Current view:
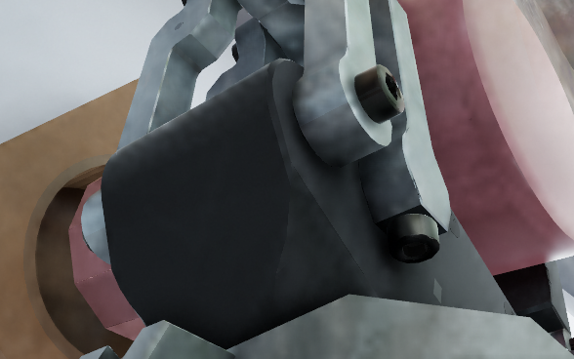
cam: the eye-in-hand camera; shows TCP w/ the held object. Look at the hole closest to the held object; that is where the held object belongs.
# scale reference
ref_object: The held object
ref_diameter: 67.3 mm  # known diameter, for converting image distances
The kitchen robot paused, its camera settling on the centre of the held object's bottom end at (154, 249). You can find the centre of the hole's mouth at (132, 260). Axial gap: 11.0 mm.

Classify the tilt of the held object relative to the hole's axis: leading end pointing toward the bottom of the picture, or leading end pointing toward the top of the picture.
Down
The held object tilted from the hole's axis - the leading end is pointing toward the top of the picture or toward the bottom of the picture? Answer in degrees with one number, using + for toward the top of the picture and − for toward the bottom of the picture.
-2
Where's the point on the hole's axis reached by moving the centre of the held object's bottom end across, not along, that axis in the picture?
(154, 253)
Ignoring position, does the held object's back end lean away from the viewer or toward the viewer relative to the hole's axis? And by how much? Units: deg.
1° toward
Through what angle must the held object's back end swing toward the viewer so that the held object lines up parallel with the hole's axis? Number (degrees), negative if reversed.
-1
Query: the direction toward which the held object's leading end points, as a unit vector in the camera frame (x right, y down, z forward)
[-0.79, 0.35, 0.51]
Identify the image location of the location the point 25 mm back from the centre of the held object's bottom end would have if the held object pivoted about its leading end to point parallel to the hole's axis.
(208, 232)
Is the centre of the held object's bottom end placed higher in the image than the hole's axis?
Yes
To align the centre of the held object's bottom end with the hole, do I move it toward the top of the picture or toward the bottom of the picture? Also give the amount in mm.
1.0 mm down
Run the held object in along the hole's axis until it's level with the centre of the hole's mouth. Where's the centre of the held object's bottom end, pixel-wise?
(133, 256)
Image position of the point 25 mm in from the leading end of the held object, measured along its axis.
(206, 229)
